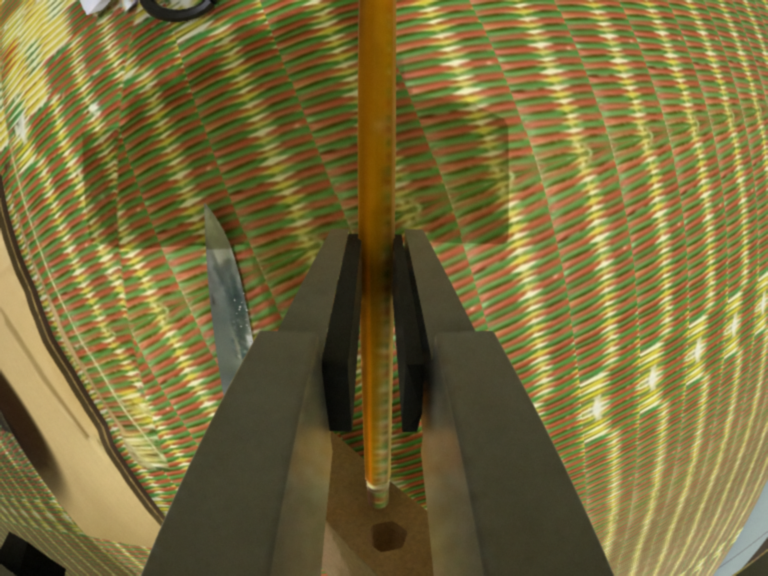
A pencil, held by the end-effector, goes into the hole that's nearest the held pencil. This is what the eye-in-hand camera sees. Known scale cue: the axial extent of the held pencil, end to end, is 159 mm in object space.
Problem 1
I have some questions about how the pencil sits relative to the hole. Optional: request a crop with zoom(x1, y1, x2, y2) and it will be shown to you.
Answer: zoom(280, 410, 440, 570)
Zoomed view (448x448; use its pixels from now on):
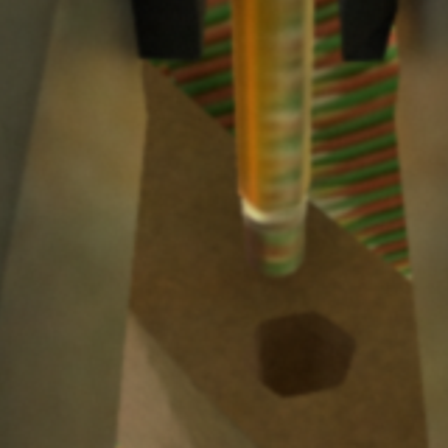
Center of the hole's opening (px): [299, 353]
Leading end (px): [275, 259]
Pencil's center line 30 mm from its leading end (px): [273, 86]
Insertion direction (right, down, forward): [0.00, 0.96, 0.27]
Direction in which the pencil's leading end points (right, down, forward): [0.00, 0.94, 0.34]
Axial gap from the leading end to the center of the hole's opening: 6.2 mm
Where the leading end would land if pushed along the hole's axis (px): [275, 290]
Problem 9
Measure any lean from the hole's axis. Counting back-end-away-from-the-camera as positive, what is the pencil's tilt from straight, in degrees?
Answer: -4 degrees
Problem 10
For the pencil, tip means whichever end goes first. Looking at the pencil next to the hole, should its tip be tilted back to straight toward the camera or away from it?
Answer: Its tip should be tilted back toward the camera.
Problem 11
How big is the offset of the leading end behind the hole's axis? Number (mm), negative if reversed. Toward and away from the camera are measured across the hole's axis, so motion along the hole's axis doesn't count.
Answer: 10.1
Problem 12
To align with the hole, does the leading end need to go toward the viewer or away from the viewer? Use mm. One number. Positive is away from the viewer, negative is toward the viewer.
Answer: -10.1
